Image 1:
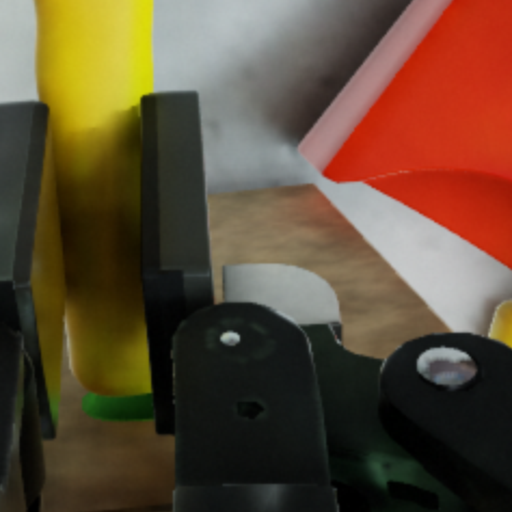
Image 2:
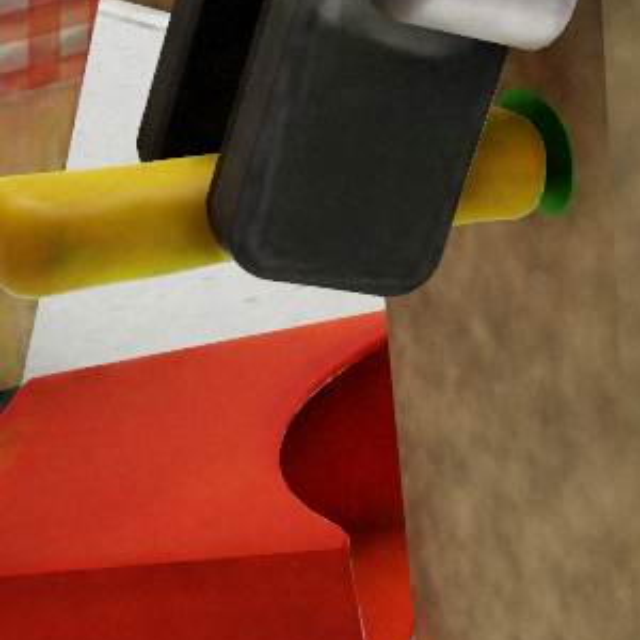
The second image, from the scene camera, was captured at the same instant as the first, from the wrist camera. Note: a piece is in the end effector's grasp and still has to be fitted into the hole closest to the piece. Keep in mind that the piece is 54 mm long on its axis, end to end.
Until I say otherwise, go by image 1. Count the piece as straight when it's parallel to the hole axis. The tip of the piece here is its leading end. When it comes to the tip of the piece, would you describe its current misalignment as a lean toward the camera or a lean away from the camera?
Away

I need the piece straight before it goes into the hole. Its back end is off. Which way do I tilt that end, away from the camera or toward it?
Away from the camera.

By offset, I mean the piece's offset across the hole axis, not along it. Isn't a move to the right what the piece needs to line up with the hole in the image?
Yes

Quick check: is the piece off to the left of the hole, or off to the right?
It's off to the left.

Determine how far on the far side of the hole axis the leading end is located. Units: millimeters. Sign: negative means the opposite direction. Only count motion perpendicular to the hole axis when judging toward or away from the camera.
-0.5

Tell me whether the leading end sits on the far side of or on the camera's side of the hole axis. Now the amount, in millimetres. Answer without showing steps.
Camera's side, 0.5 mm

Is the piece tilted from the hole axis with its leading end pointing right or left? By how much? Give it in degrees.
0 degrees

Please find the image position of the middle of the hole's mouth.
(148, 398)

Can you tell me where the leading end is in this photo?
(128, 384)

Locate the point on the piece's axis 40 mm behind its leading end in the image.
(99, 65)

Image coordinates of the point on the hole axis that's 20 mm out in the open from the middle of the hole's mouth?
(133, 241)

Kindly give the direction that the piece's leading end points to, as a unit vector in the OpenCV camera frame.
[0.10, 0.97, 0.22]

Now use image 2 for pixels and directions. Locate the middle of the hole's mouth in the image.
(534, 151)

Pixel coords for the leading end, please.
(526, 156)

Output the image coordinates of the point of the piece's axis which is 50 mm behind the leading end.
(33, 231)

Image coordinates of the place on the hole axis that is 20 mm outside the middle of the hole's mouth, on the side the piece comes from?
(358, 187)

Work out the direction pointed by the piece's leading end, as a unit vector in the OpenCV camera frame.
[0.80, -0.17, 0.58]

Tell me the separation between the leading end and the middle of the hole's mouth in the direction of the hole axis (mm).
2.3 mm

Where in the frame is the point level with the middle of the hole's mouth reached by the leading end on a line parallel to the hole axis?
(545, 152)

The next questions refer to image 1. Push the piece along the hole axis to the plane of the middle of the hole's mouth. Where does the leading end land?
(129, 402)

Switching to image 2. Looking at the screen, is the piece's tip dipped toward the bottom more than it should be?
Yes

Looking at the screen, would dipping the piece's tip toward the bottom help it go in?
No
